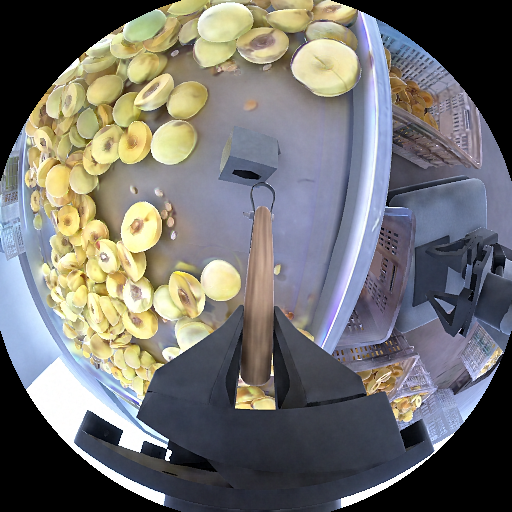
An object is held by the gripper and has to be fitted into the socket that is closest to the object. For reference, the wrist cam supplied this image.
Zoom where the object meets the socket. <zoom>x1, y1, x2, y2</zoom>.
<zoom>230, 150, 350, 270</zoom>
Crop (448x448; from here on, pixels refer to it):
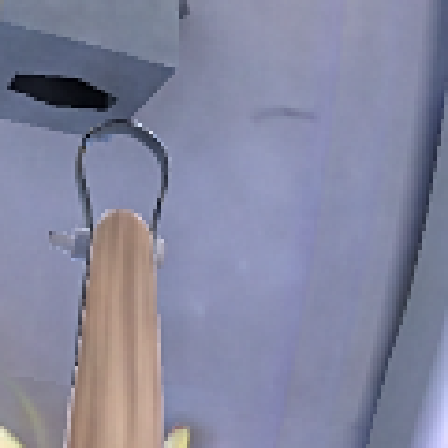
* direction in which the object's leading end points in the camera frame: [0.04, -0.96, 0.27]
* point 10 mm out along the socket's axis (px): [60, 131]
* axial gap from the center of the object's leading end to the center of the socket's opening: 8 mm
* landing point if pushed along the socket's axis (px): [124, 93]
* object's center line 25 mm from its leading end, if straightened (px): [121, 233]
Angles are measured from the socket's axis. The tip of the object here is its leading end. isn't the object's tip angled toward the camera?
no
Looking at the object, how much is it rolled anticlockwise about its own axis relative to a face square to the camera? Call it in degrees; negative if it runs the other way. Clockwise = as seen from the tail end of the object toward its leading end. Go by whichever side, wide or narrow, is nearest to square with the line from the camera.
-10
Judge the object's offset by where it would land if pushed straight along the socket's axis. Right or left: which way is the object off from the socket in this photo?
It's off to the right.
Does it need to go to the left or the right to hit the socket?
left
